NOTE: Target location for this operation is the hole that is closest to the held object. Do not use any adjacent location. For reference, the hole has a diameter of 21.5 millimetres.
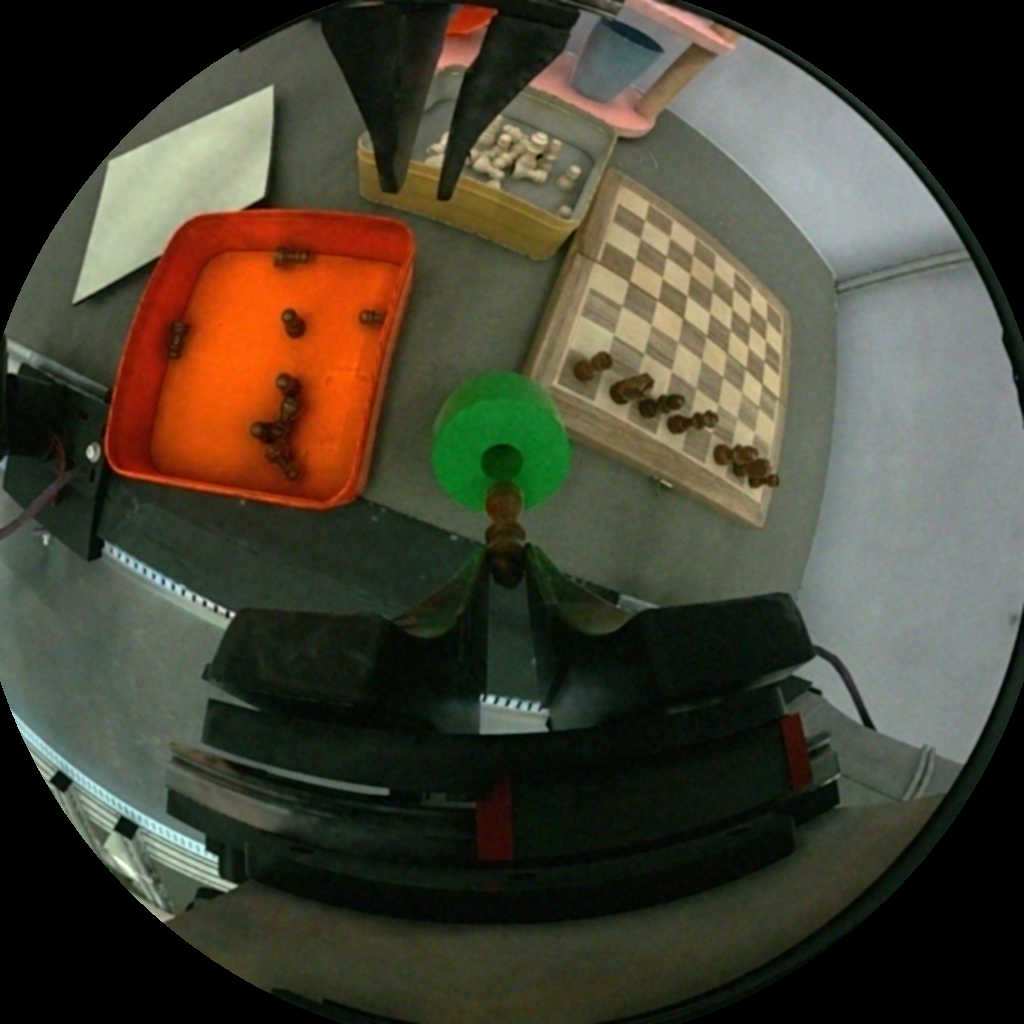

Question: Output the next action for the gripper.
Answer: Tilt the held object's tail end 4 degrees to the far side, pivoting on its leading end. Move the held object 0.87 cm to the near side. Then push it straight in.
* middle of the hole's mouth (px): x=501, y=462
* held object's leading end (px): x=503, y=495
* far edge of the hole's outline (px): x=503, y=480
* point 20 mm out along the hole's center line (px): x=503, y=487
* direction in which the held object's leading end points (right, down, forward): [-0.04, -0.60, 0.80]
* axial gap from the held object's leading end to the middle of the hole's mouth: 1.52 cm
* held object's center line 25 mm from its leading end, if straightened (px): x=506, y=532
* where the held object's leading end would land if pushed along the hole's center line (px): x=502, y=476
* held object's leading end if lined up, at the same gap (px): x=503, y=480
